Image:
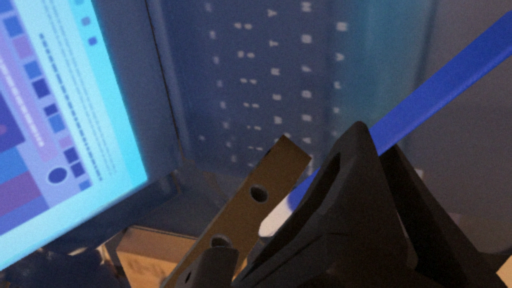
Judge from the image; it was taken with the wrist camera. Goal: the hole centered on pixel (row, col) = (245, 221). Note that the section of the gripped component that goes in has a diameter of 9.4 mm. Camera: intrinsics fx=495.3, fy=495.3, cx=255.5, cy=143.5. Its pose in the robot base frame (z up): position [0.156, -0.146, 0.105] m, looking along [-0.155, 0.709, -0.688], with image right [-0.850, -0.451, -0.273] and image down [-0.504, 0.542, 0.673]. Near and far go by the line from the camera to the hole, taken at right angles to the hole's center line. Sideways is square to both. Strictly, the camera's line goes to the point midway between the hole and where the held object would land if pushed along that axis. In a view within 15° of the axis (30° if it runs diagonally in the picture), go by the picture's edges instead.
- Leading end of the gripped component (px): [260, 234]
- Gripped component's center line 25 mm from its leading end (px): [286, 213]
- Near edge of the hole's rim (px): [214, 251]
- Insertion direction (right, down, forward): [-0.45, 0.54, 0.71]
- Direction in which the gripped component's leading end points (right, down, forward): [-0.45, 0.51, 0.73]
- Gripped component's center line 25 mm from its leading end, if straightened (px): [286, 211]
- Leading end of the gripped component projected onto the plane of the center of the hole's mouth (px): [248, 245]

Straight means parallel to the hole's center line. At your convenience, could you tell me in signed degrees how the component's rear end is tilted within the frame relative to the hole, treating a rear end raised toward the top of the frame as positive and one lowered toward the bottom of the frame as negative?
-2°

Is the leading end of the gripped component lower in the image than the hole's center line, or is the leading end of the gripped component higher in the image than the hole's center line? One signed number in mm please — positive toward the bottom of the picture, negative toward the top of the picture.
9.2

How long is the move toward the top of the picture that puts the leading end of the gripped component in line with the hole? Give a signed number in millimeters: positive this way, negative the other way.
9.2

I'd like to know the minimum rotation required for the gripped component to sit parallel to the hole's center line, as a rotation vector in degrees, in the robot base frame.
[2, 0, 1]

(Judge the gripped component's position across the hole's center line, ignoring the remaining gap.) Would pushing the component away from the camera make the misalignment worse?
Yes

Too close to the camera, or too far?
Too far.

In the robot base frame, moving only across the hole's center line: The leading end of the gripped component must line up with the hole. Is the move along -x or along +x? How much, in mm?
12.9 mm +x

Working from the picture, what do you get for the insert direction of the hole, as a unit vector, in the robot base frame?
[0.00, 1.00, 0.00]

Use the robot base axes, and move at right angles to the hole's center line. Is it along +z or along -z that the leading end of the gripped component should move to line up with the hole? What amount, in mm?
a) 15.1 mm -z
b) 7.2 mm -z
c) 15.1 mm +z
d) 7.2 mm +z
d

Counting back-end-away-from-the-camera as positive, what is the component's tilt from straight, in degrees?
-2 degrees

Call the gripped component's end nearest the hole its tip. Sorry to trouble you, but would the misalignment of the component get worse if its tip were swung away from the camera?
Yes
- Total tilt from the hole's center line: 3°
